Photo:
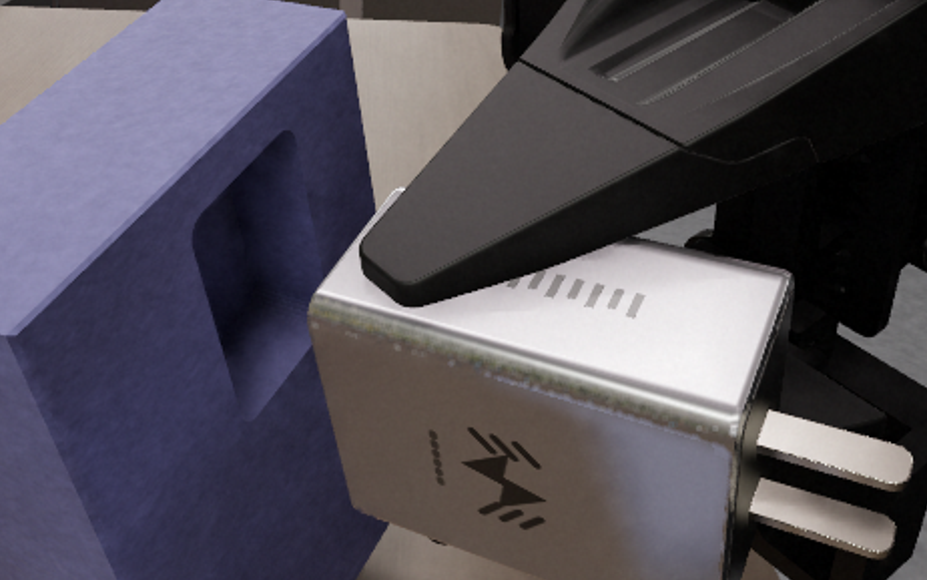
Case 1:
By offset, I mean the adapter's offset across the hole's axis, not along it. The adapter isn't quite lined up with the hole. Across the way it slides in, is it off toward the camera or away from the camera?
toward
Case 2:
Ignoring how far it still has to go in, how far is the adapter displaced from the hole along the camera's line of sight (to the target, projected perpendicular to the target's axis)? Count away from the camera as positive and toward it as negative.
-12.9 mm
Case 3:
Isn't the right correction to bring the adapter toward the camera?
No
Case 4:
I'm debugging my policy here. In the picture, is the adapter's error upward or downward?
Downward
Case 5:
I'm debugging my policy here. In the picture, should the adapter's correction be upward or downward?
Upward
